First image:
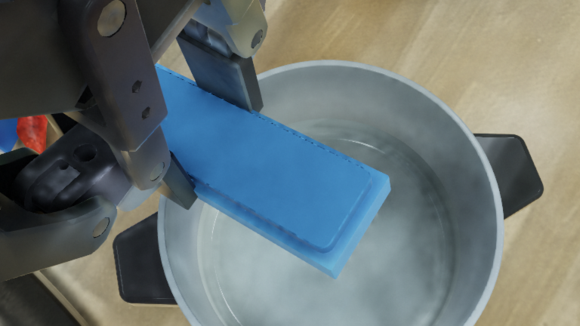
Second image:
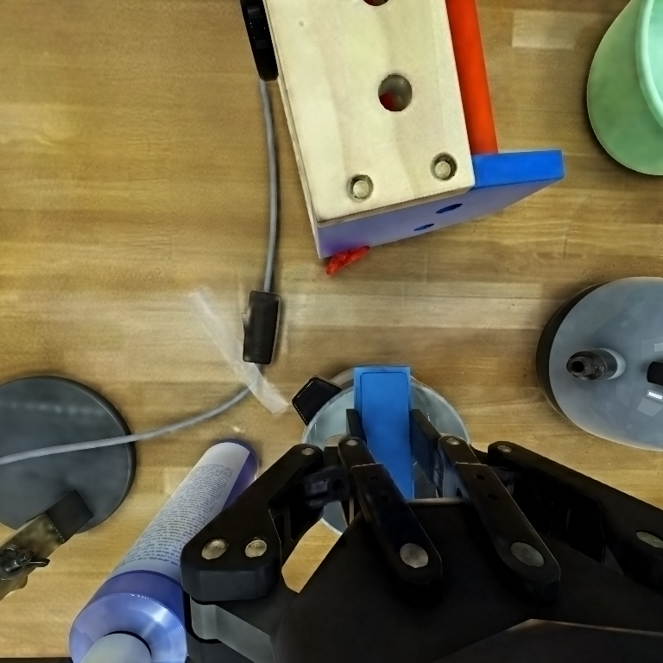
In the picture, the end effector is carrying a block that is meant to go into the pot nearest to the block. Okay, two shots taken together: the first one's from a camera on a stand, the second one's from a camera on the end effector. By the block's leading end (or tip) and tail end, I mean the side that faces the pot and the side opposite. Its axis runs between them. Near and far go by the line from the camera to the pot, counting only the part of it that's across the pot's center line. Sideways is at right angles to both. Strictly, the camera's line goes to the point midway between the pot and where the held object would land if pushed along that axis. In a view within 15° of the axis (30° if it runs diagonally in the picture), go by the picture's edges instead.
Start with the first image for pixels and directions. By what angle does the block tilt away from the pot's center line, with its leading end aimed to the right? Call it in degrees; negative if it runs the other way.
8
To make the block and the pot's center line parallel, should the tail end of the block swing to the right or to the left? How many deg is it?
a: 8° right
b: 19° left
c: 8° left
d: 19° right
a
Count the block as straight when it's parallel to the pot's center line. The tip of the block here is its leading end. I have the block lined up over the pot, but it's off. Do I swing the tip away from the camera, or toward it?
Away from the camera.
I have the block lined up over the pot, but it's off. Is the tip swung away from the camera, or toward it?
Toward the camera.
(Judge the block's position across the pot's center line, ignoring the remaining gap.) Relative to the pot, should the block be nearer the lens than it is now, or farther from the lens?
Nearer
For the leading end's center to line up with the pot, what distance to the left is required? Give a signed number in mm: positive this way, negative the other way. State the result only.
-27.1
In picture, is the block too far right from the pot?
No
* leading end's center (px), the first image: (236, 164)
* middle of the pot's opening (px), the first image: (327, 210)
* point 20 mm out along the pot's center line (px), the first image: (327, 194)
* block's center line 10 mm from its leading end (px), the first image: (226, 150)
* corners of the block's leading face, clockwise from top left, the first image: (158, 73), (391, 189), (335, 280), (103, 142)
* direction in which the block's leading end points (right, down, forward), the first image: [0.21, 0.43, 0.88]
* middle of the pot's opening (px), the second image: (385, 465)
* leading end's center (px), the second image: (381, 447)
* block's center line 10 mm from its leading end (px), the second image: (385, 453)
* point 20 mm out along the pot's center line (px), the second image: (392, 483)
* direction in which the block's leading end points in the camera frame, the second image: [-0.02, 0.08, 1.00]
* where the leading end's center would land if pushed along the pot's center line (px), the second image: (373, 426)
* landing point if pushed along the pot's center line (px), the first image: (247, 190)
